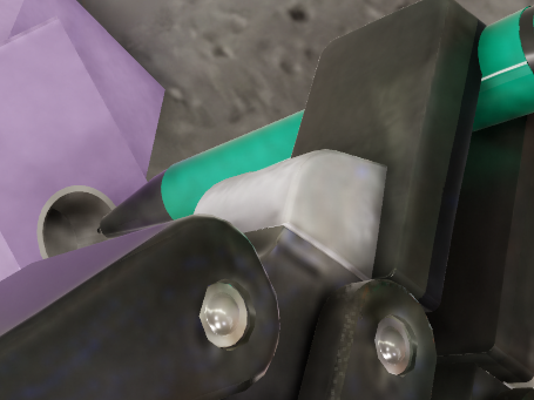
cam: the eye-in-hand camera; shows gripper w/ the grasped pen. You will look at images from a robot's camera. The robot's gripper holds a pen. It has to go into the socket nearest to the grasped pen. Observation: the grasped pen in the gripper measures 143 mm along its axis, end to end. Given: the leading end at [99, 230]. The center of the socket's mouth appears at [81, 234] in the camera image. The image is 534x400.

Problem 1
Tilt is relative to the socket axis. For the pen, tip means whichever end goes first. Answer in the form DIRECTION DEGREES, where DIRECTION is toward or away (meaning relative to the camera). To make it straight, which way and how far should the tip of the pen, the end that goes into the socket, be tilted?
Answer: away 10
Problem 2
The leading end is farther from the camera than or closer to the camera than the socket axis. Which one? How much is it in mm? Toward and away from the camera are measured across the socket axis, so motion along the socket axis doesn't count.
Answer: 3 mm farther
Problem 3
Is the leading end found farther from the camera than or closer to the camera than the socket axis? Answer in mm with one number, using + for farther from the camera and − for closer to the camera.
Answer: 3
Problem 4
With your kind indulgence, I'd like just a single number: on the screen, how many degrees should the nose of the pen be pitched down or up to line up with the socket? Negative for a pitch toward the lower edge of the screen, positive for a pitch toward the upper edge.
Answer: +4°
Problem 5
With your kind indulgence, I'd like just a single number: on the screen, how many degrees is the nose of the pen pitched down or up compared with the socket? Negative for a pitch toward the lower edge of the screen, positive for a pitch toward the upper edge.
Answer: -4°
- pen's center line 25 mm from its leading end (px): [191, 194]
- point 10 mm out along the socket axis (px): [107, 227]
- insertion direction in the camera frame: [-0.50, 0.27, 0.82]
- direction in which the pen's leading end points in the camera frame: [-0.62, 0.35, 0.70]
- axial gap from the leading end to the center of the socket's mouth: 2 mm
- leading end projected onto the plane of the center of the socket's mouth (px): [95, 232]
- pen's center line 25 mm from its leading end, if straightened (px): [173, 210]
